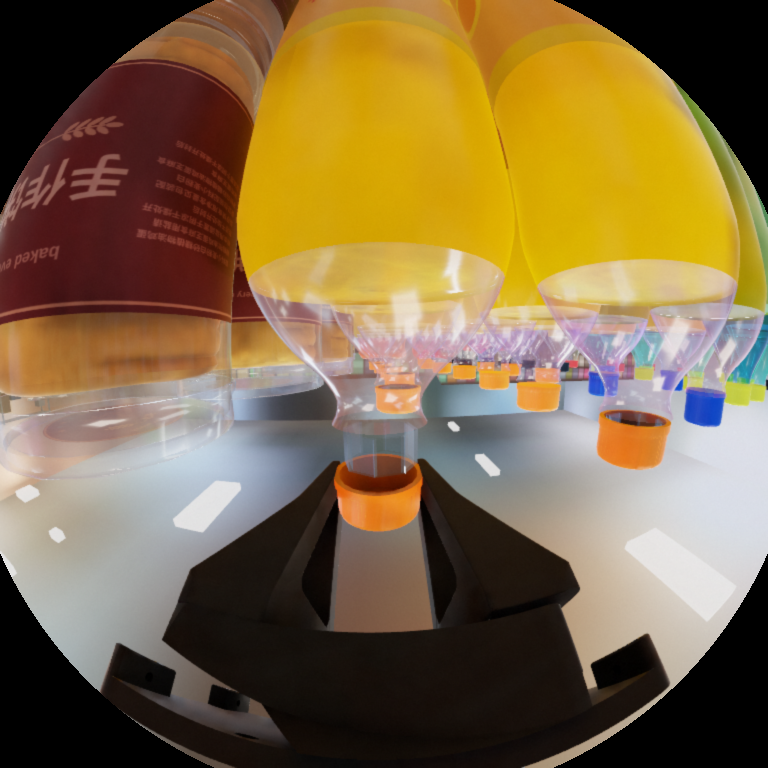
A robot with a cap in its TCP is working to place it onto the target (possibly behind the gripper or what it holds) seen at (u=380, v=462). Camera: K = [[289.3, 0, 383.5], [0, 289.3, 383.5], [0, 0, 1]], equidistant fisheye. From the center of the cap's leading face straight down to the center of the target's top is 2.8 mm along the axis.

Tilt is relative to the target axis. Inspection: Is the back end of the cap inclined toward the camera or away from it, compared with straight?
The back end is inclined 4° away from the camera.

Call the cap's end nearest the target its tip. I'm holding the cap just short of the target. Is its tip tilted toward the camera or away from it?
Toward the camera.

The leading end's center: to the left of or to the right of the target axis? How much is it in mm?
0.9 mm left

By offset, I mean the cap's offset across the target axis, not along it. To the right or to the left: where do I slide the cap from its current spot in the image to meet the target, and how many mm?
To the right, 0.9 mm

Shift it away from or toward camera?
Away

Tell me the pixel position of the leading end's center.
(378, 472)

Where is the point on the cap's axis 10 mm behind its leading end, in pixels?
(378, 495)

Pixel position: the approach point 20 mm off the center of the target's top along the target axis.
(381, 509)

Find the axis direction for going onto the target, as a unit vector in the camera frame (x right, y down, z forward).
[-0.02, -0.99, -0.12]

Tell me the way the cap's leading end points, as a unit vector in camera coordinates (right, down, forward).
[-0.02, -0.98, -0.19]

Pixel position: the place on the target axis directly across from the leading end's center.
(380, 469)

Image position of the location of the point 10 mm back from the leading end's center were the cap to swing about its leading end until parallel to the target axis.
(378, 496)

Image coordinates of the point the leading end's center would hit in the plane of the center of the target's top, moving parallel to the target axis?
(378, 464)
